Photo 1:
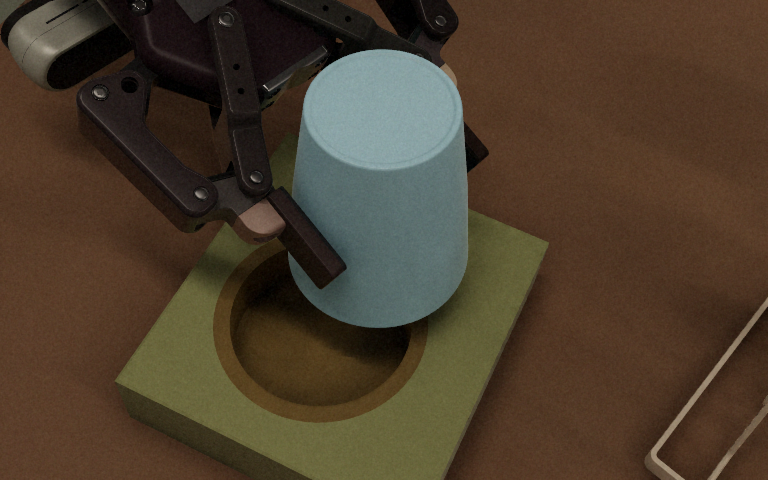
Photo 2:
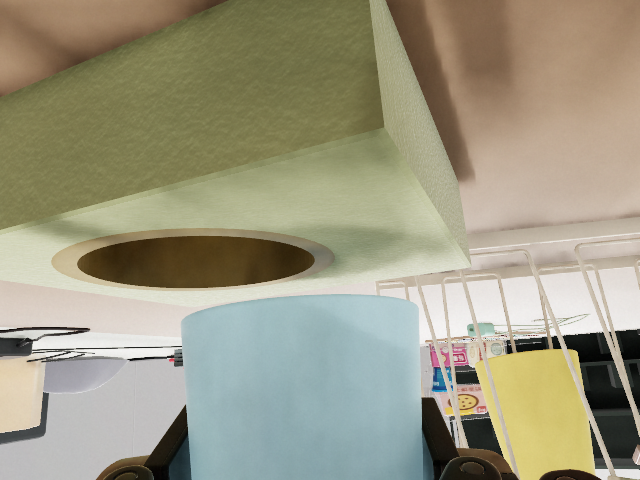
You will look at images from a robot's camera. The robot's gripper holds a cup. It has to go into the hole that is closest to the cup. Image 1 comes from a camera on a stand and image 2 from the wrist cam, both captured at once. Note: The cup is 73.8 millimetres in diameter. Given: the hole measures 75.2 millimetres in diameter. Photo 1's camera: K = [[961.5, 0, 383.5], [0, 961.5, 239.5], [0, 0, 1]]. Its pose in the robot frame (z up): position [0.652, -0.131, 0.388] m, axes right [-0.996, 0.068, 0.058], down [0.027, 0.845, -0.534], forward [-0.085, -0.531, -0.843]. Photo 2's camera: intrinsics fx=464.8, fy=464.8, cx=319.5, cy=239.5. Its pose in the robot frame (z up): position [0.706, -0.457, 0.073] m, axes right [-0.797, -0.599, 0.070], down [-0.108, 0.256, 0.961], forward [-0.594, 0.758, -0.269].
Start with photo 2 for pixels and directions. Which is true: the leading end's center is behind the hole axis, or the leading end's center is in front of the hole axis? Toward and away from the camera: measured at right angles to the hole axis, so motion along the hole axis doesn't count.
In front
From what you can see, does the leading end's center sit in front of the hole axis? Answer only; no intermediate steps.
Yes
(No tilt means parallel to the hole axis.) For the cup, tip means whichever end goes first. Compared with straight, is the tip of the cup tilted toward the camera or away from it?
The tip is tilted 3° away from the camera.
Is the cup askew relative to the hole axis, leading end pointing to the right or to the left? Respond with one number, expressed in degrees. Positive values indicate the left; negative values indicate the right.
-1
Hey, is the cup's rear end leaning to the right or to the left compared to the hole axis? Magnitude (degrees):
Left, 1°
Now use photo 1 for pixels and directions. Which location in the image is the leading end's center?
(378, 249)
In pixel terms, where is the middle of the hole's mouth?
(321, 320)
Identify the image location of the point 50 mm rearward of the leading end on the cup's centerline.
(381, 172)
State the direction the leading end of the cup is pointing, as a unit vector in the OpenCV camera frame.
[-0.03, 0.56, 0.83]
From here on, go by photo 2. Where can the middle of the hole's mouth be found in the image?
(202, 267)
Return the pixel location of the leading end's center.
(300, 317)
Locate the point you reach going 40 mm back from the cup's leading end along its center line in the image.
(308, 455)
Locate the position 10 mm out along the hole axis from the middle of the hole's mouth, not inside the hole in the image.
(202, 297)
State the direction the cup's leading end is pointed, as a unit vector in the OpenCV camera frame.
[-0.07, -0.95, 0.31]
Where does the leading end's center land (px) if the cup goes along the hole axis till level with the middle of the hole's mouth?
(297, 259)
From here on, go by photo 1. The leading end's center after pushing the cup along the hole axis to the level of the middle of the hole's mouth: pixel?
(375, 272)
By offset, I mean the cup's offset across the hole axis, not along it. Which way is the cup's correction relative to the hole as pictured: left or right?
Left
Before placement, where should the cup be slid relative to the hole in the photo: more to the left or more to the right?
It should be slid more to the left.
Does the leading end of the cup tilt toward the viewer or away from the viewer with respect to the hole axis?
Toward
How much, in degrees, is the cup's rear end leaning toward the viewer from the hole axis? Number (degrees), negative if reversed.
-2
